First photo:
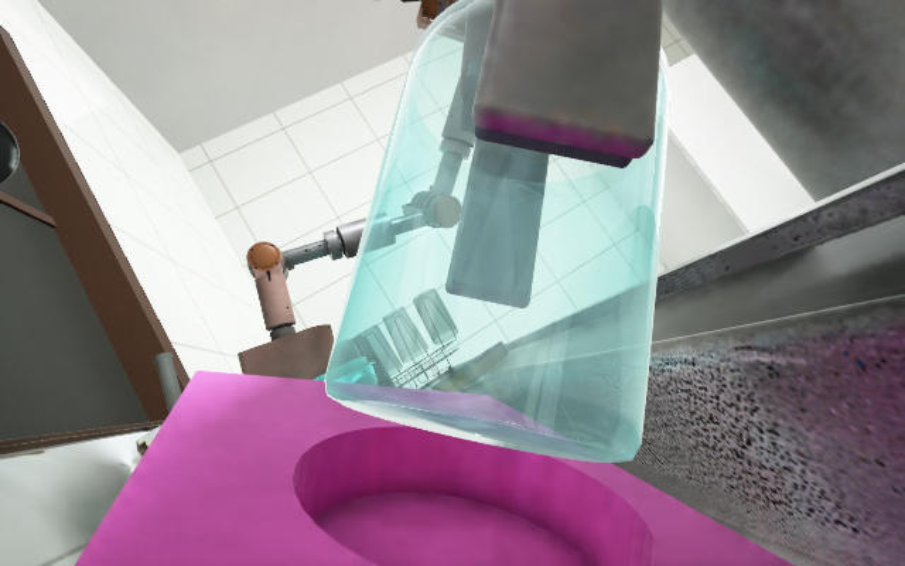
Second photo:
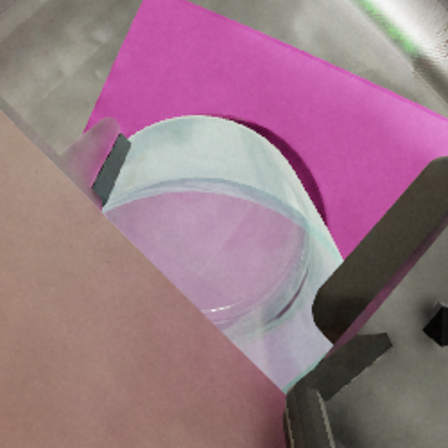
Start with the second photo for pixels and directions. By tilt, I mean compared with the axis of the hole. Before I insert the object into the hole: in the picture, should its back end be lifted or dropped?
Lifted
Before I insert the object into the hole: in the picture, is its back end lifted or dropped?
Dropped
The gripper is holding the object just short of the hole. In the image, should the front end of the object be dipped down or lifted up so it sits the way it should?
down
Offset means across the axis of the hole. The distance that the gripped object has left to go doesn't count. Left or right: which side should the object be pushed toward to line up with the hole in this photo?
right
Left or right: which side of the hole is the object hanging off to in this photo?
left
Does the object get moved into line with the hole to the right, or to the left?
right
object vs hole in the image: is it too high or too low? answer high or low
high
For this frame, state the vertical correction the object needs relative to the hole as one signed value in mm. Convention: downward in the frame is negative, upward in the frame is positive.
-3 mm
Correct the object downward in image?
Yes
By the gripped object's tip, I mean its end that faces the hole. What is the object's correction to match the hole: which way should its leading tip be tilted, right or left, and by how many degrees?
Right, 11 degrees
